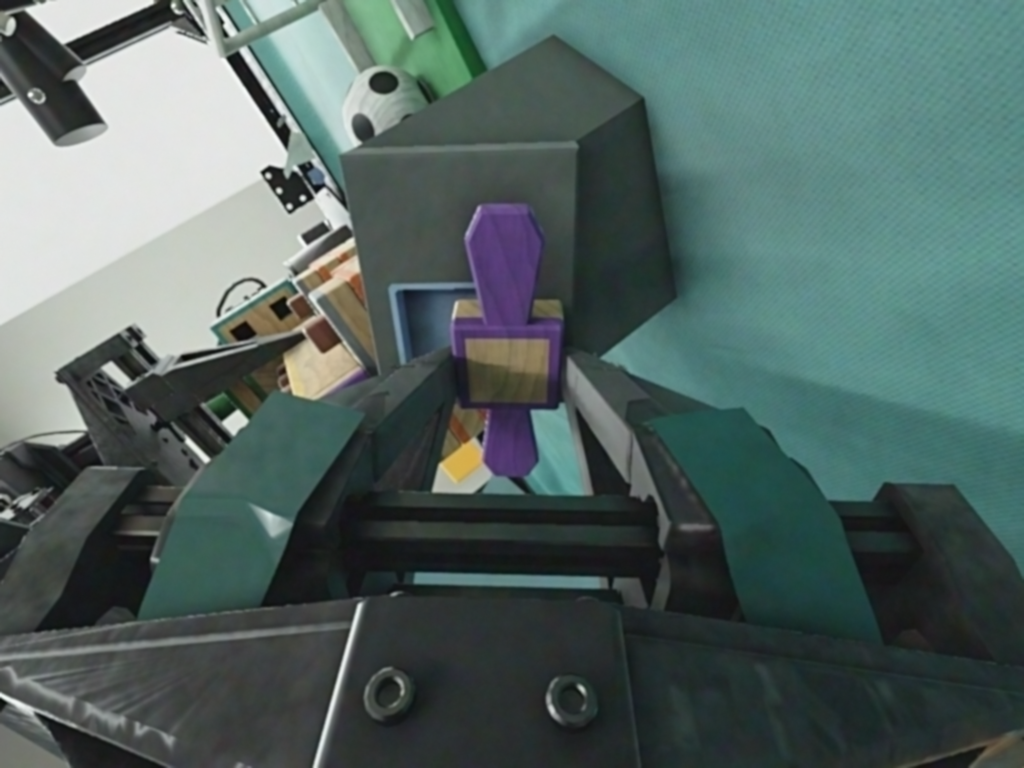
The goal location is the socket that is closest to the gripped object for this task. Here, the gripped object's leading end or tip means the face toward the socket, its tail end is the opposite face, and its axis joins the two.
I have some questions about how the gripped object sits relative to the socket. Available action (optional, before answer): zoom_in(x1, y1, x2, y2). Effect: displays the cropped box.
zoom_in(330, 190, 670, 530)
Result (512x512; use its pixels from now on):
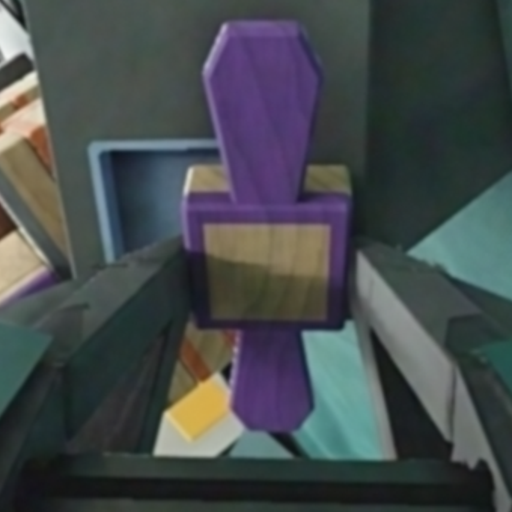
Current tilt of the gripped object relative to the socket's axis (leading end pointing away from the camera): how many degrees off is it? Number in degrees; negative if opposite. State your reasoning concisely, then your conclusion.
If it were straight, the gripped object would be seen about 26° from end-on
It's seen about 35° from end-on
Its tail end leans 35 - 26 = 9° away from the camera, so its leading end points toward the camera
Final answer: -9
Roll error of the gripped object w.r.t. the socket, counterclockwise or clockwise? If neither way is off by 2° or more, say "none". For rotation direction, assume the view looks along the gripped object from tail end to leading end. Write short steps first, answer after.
Across its leading end, its midline runs from (195, 227) to (345, 228)
Matched to the socket, that would run from (196, 229) to (345, 227)
So it's rolled about 1° clockwise
Final answer: none
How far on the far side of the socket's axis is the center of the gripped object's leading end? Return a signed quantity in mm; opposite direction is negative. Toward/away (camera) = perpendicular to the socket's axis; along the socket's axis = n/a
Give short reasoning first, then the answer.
Leading end at (270, 228), socket at (186, 223)
Gap along the axis ≈ 4.4 mm
Pushed straight in, it lands at (271, 219)
Its miss has a component of 20.1 px toward the camera
Scale that way ≈ 4.17 px/mm
Offset = 20.1 / 4.17 = 4.8 mm
Final answer: -4.8
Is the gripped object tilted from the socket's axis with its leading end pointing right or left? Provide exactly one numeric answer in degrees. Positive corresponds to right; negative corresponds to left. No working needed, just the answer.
-2
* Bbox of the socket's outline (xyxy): [96, 146, 268, 291]
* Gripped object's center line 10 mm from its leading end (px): (268, 256)
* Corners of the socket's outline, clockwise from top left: (96, 150), (262, 146), (268, 290), (119, 291)
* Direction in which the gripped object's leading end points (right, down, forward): [0.03, -0.63, 0.77]
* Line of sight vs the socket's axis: 27°
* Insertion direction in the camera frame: [0.03, -0.51, 0.86]
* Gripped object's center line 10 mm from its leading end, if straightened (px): (268, 250)
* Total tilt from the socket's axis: 8°
